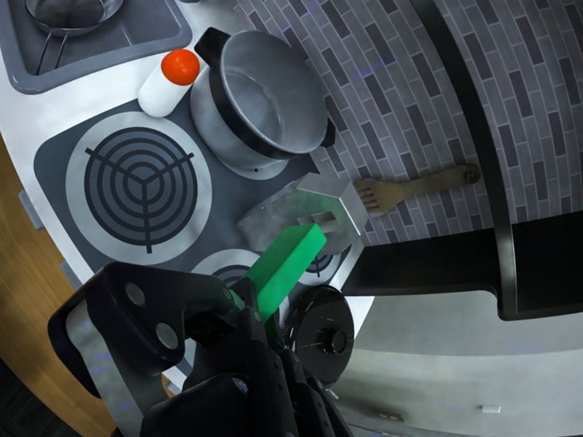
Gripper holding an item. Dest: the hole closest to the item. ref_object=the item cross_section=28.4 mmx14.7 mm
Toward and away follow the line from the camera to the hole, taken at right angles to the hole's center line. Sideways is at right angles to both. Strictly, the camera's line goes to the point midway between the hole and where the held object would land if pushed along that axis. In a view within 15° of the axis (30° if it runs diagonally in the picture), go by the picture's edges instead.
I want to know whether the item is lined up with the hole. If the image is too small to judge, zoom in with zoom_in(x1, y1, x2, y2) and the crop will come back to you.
zoom_in(220, 170, 380, 330)
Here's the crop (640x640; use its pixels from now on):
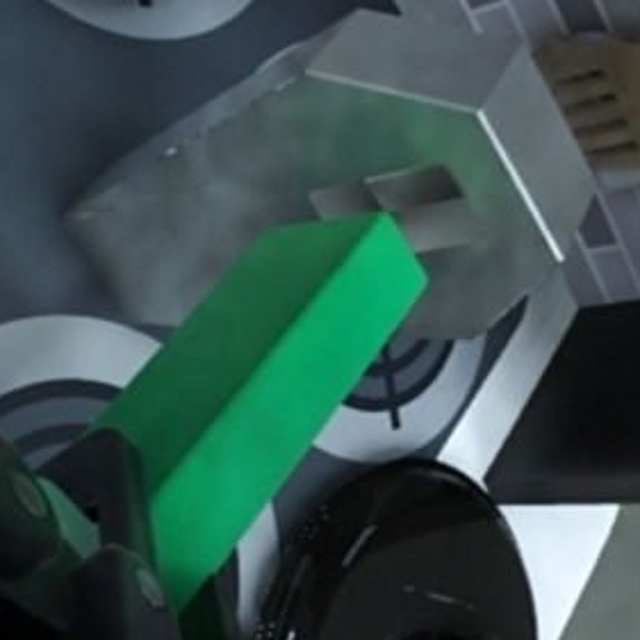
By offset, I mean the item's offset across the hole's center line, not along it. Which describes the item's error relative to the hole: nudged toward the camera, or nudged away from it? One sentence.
It's nudged away from the camera.
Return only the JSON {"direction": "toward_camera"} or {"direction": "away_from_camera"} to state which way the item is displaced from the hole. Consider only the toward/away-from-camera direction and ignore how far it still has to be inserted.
{"direction": "away_from_camera"}
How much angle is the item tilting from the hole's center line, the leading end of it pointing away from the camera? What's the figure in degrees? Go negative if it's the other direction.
-3
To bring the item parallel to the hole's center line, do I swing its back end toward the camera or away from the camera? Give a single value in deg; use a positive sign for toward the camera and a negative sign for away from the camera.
+3
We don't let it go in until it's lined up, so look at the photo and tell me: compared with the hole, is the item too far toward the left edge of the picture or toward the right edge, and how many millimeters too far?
Toward the left edge, 3.3 mm
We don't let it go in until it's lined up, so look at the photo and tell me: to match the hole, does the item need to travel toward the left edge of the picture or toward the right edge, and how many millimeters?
Toward the right edge, 3.3 mm
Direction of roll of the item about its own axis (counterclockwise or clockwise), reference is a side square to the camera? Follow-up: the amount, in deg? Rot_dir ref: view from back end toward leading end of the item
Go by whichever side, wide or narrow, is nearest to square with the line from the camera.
clockwise, 30°
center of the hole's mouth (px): (394, 215)
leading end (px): (345, 252)
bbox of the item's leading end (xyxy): [263, 206, 433, 293]
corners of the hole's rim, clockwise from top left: (304, 193), (443, 160), (490, 239), (351, 263)
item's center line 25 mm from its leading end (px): (260, 357)
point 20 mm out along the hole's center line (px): (340, 296)
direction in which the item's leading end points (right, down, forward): [0.53, -0.60, 0.60]
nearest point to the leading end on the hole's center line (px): (369, 253)
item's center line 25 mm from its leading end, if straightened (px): (270, 360)
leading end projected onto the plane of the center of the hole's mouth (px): (370, 215)
